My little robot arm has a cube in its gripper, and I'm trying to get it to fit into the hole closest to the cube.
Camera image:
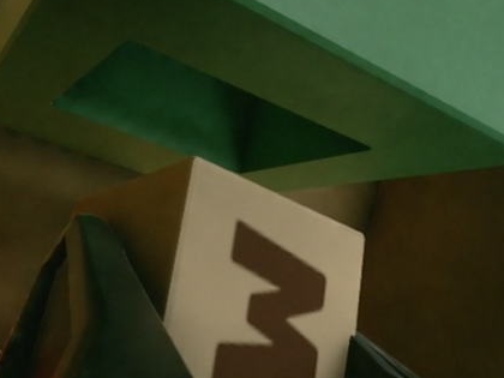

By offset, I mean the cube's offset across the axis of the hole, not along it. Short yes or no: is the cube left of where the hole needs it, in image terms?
No
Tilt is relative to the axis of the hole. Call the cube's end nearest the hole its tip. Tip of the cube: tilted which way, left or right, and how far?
3° to the left
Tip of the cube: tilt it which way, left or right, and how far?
3° to the right
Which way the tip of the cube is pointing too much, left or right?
It points too much to the left.
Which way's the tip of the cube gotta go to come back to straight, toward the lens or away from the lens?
Toward
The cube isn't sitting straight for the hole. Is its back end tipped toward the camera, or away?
Toward
